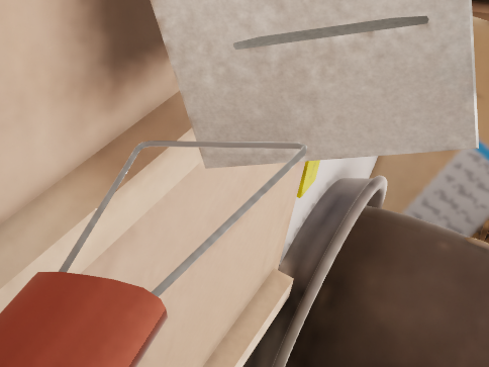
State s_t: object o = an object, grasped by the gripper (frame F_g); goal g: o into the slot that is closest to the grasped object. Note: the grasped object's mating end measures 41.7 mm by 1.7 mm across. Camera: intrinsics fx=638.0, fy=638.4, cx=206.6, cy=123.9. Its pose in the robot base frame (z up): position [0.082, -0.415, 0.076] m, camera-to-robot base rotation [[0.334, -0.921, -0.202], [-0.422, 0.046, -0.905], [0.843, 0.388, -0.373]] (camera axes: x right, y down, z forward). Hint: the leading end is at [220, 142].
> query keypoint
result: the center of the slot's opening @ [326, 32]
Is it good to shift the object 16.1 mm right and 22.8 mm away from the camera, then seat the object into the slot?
No. That move goes the wrong way. Swing the object's back end 12° right, pivoting on its leading end. Move the object 16.1 mm right and 22.8 mm toward the camera. Then guide it straight in.
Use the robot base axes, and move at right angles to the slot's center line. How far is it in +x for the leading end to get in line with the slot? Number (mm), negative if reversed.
22.1
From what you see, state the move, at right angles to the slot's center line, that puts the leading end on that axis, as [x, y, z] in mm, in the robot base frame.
[22.1, 4.9, 16.3]
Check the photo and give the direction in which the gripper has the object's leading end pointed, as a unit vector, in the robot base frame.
[0.45, -0.88, -0.13]
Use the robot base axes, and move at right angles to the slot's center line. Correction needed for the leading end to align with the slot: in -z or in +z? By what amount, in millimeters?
+z, 16.3 mm
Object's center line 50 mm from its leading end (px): [94, 307]
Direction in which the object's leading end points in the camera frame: [0.42, -0.51, 0.75]
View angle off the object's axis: 42°
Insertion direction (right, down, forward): [0.22, -0.56, 0.80]
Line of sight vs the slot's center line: 27°
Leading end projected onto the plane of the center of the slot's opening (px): [235, 98]
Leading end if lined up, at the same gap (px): [319, 74]
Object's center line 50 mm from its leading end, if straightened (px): [155, 330]
